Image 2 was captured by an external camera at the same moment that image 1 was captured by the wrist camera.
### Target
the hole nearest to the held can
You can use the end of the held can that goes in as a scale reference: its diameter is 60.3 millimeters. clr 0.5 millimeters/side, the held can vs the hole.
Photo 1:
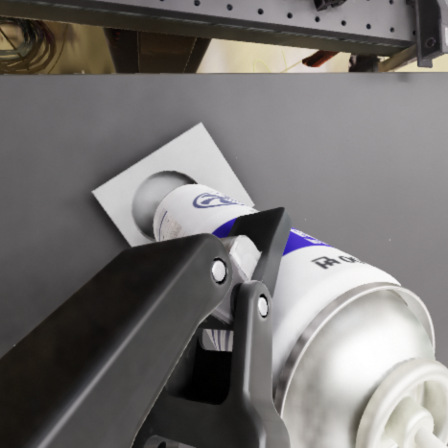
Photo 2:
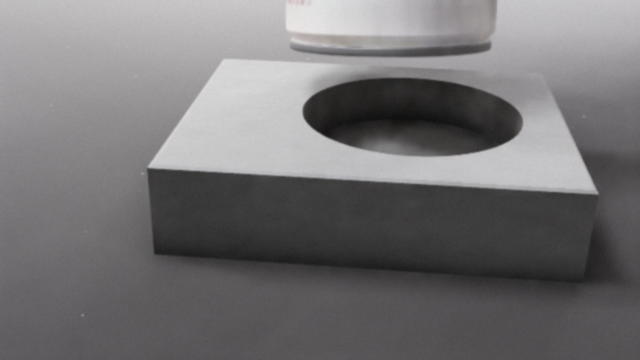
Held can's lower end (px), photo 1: (190, 220)
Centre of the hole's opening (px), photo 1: (169, 207)
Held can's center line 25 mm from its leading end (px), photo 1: (200, 229)
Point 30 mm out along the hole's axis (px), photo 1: (173, 211)
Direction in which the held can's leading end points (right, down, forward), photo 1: [-0.38, -0.12, 0.92]
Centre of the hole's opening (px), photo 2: (411, 112)
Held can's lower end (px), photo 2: (389, 48)
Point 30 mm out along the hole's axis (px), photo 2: (418, 6)
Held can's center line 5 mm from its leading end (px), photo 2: (389, 31)
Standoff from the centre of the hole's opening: 13 mm
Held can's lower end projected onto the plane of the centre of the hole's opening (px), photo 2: (387, 92)
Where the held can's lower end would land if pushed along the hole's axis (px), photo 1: (187, 218)

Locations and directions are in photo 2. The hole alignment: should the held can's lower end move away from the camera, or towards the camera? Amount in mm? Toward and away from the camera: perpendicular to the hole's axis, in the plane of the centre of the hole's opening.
16 mm towards

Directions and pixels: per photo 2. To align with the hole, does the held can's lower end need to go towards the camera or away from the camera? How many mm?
16 mm towards

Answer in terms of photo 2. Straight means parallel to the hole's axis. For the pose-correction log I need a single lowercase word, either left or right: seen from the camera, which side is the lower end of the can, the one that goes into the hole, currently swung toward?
right

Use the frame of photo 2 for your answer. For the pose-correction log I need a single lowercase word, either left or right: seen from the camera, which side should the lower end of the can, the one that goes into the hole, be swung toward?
left

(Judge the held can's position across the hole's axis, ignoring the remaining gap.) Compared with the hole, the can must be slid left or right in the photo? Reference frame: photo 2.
Right

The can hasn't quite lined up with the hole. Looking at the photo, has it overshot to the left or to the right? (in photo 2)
It has overshot to the left.

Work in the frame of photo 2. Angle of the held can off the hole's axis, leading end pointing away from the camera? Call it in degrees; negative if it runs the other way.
-11

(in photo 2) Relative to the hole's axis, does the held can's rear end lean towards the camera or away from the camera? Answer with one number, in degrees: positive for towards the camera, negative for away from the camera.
-11

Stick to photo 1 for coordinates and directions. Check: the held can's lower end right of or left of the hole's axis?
Right

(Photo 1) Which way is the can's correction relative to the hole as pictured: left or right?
Left

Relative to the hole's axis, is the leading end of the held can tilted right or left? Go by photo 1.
Left

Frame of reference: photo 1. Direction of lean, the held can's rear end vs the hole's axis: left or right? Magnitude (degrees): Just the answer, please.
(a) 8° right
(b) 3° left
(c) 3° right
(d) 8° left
a
